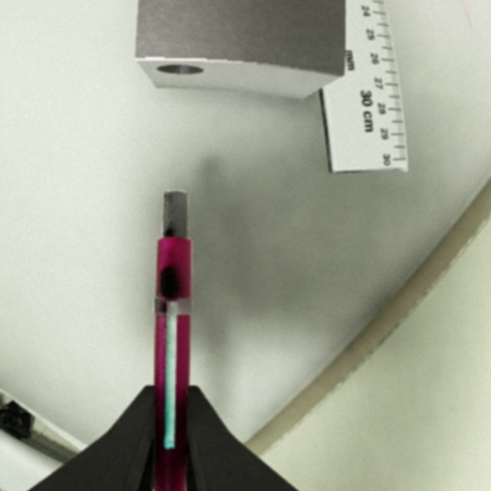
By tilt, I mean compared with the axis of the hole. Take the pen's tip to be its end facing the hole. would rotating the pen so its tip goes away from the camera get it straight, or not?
no
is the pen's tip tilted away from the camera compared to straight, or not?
yes
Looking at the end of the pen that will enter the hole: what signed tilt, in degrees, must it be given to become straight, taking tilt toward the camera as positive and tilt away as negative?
18.1°
